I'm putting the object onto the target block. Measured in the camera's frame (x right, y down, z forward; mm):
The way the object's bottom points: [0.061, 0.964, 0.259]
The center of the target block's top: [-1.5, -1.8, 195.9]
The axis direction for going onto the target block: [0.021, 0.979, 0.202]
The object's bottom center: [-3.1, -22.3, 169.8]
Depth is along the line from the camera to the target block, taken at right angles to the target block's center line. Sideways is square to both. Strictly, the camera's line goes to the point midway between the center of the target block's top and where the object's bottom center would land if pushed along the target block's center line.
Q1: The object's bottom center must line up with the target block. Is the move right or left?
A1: Right
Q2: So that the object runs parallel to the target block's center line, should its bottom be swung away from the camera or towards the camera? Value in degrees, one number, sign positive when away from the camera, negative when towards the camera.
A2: -3
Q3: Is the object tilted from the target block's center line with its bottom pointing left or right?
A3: Right
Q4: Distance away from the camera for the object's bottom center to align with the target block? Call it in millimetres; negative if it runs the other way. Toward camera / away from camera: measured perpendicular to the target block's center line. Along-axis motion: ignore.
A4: 21
